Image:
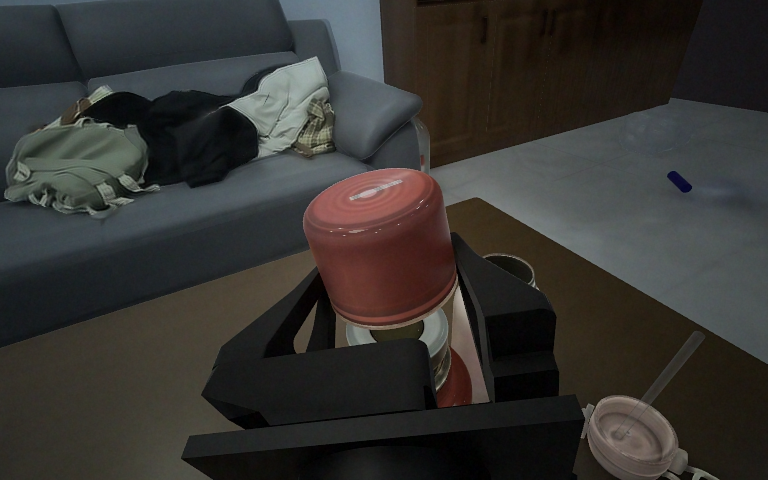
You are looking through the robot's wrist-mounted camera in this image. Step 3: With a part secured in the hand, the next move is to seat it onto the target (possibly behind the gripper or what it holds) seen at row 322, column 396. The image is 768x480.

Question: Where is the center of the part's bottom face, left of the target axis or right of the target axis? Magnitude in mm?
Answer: Left, 0.7 mm
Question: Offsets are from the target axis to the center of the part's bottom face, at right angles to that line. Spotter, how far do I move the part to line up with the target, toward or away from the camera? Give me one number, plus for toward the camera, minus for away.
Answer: +9.9 mm
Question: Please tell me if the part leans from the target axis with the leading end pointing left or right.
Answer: Right
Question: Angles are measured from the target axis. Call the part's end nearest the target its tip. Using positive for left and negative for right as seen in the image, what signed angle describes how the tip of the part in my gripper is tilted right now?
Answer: -9°
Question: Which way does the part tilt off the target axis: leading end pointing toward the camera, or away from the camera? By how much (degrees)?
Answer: Toward, 1°
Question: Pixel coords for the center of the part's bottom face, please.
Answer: (392, 281)
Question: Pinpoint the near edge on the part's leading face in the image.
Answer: (395, 328)
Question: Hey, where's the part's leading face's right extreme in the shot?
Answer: (456, 269)
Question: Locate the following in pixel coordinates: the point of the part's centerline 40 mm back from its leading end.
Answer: (373, 211)
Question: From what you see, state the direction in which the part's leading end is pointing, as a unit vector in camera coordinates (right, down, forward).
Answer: [0.22, 0.83, 0.52]
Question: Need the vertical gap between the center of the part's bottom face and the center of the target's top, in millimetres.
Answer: 17.8 mm
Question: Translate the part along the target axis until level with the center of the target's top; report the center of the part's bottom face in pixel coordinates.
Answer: (394, 308)
